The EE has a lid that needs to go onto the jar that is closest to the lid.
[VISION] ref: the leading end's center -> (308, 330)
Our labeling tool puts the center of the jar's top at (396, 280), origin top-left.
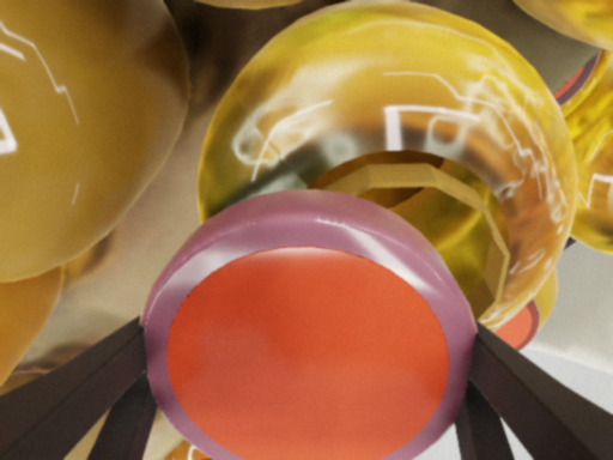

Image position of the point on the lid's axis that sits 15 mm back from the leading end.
(306, 373)

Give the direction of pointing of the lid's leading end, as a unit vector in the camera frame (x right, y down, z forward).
[0.04, -0.40, 0.92]

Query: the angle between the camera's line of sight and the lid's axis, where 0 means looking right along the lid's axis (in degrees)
35.8 degrees

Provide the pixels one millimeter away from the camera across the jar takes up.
2.9

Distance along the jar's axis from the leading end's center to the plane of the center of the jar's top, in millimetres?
22.2 mm

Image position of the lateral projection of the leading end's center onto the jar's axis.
(408, 335)

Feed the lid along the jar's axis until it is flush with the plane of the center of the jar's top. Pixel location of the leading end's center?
(310, 276)

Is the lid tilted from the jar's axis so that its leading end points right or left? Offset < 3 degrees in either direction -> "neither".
neither

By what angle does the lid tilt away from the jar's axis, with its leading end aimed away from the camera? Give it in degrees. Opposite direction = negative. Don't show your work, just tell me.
6.6

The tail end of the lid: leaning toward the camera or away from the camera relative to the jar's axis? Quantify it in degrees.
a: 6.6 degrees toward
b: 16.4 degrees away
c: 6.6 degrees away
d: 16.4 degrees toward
a

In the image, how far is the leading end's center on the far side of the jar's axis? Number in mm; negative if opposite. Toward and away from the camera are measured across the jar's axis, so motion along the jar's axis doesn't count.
-4.0

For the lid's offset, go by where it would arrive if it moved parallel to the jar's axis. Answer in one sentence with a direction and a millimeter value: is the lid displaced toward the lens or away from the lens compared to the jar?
It is displaced 4.0 mm toward the lens.
